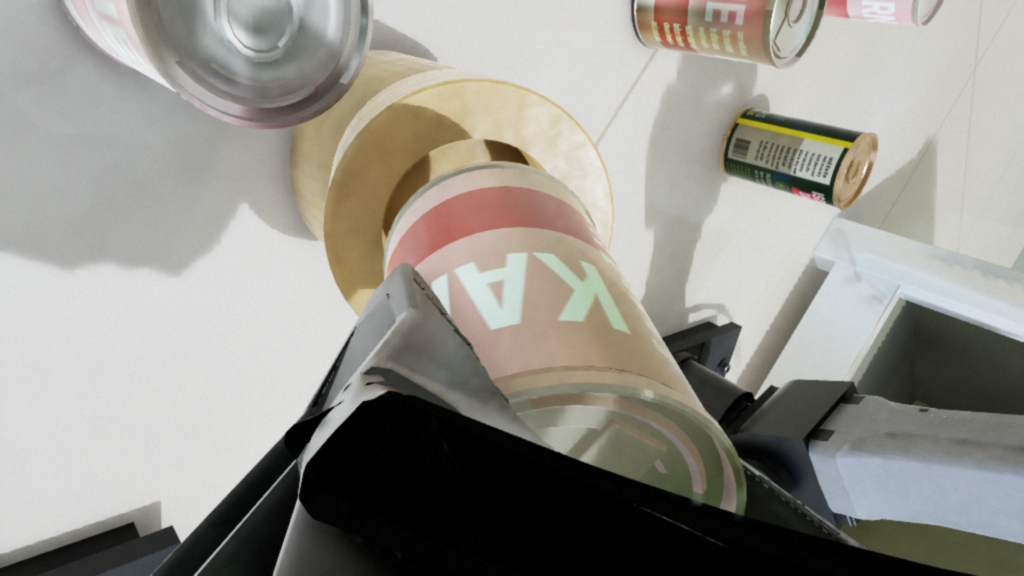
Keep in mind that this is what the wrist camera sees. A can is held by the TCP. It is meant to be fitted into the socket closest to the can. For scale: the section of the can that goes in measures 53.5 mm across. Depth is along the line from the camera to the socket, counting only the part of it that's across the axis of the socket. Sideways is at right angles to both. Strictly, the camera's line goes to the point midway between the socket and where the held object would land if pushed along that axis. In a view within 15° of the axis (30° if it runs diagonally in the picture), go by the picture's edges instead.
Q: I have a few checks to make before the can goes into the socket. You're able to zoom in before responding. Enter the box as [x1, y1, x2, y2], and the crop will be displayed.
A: [190, 0, 730, 540]
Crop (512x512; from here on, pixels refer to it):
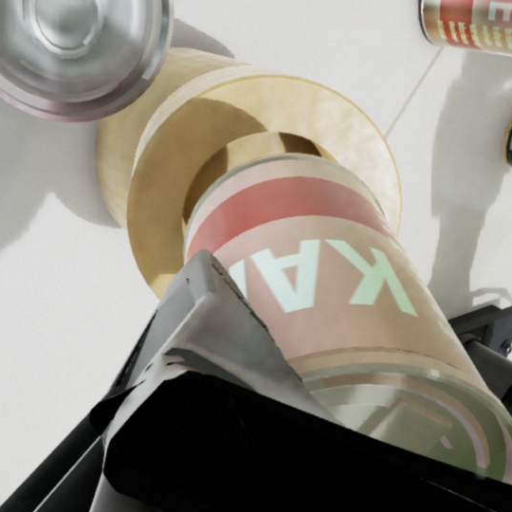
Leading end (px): (287, 251)
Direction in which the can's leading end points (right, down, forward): [-0.13, -0.49, 0.86]
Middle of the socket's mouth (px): (271, 221)
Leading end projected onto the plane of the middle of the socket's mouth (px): (266, 215)
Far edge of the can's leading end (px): (331, 322)
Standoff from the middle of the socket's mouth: 32.7 mm
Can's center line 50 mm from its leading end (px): (314, 373)

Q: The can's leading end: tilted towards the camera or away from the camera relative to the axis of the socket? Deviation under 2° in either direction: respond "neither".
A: Towards
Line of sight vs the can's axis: 28.1°

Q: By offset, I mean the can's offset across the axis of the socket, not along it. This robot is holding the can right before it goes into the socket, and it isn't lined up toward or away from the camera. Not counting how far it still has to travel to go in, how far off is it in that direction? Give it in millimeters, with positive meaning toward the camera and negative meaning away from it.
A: +2.5 mm

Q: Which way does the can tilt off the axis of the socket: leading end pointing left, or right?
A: Right

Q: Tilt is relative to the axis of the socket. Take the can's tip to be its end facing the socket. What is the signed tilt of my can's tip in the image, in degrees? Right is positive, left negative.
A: 8.3°
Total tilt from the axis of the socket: 9.0°
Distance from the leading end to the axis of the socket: 2.6 mm
